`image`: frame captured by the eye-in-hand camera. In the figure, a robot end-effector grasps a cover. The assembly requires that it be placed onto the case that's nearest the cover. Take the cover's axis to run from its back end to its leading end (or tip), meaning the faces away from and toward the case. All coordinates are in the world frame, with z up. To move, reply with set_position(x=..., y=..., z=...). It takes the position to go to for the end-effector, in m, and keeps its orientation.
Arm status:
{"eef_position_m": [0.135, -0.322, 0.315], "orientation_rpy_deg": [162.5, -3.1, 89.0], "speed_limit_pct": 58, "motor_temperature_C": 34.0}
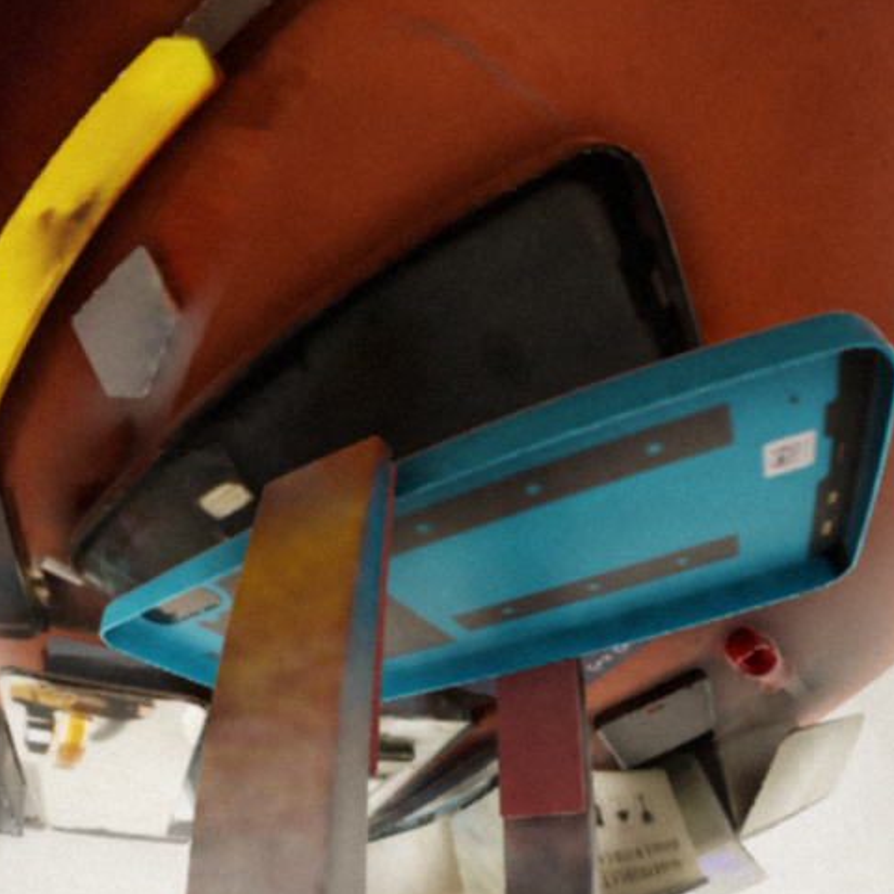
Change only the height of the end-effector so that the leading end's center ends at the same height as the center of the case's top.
set_position(x=0.135, y=-0.322, z=0.281)
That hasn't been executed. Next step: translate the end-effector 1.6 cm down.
set_position(x=0.135, y=-0.322, z=0.299)
